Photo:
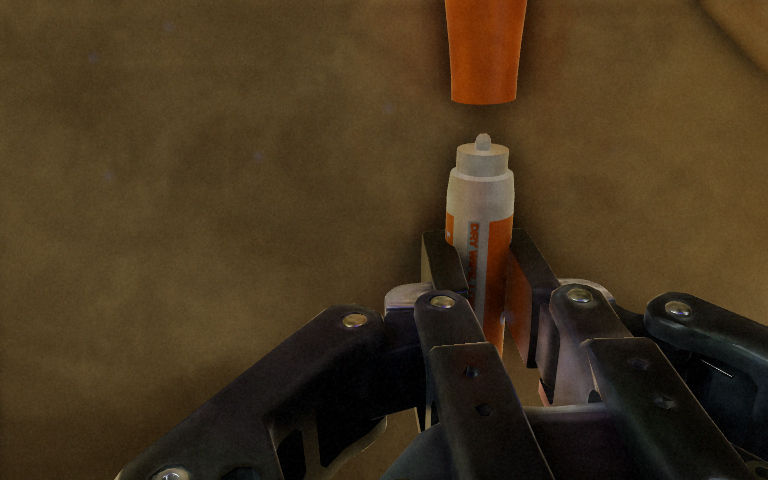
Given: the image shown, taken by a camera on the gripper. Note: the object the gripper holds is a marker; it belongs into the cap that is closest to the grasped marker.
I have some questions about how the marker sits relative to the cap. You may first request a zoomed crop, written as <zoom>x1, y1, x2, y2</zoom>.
<zoom>340, 60, 600, 320</zoom>
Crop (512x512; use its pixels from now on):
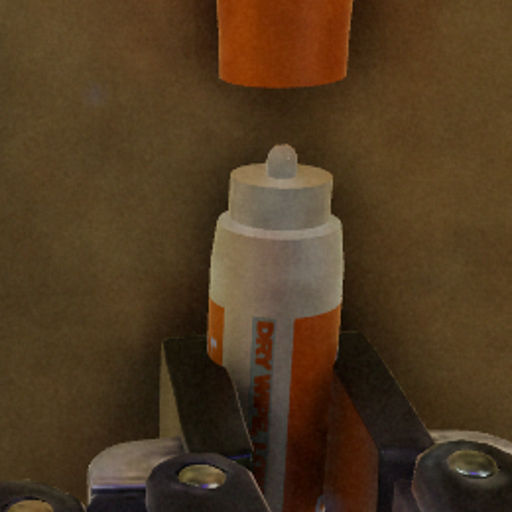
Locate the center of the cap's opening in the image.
(282, 75)
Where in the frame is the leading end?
(283, 144)
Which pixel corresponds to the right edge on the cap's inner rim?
(340, 74)
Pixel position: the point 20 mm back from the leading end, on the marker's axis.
(274, 295)
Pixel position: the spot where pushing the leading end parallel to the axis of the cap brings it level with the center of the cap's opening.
(284, 77)
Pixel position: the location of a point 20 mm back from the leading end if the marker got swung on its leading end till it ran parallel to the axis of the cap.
(279, 294)
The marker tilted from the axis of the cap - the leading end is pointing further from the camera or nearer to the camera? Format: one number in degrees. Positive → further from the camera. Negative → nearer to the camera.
1
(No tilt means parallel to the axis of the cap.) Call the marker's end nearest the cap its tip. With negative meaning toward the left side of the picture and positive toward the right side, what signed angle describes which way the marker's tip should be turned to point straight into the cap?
-2°
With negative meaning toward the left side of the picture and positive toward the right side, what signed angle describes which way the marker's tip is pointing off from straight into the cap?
+2°
